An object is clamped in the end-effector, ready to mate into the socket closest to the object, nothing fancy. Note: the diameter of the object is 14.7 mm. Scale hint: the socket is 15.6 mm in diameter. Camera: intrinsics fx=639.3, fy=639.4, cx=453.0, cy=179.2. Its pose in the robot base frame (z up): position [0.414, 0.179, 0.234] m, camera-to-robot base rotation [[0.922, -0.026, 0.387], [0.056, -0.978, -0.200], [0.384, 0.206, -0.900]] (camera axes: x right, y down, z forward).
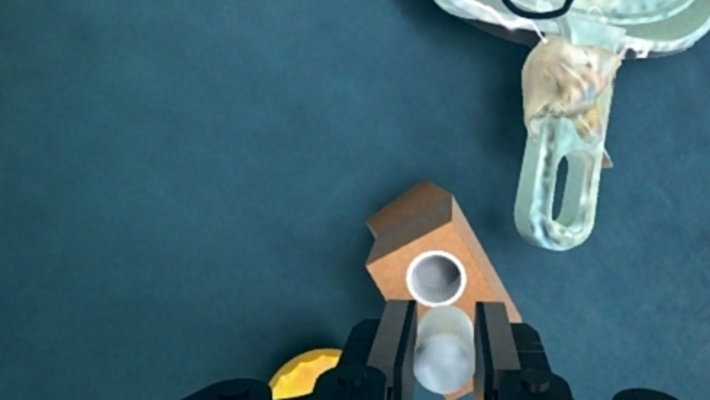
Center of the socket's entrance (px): (436, 279)
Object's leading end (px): (445, 330)
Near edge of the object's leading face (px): (446, 303)
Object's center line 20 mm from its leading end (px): (444, 363)
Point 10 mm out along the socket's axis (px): (435, 291)
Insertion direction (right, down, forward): [0.00, -0.20, 0.98]
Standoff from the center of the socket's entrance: 33.1 mm
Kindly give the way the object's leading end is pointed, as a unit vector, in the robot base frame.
[0.38, -0.05, -0.92]
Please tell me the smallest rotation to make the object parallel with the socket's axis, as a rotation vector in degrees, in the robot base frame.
[3, 0, 1]
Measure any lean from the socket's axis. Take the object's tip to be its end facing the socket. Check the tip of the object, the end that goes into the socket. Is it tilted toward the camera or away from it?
Away from it
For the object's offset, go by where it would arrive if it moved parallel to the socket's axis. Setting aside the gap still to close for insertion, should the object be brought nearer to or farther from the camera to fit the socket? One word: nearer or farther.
nearer
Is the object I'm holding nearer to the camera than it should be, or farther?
It's farther than it should be.
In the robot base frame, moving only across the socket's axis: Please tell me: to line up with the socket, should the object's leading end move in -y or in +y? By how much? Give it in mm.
+y, 1.6 mm
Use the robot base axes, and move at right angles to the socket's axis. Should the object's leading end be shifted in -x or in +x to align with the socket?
-x
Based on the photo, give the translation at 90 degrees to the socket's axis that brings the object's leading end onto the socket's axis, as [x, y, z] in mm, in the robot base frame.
[-3.1, 1.6, -1.3]
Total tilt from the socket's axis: 3°
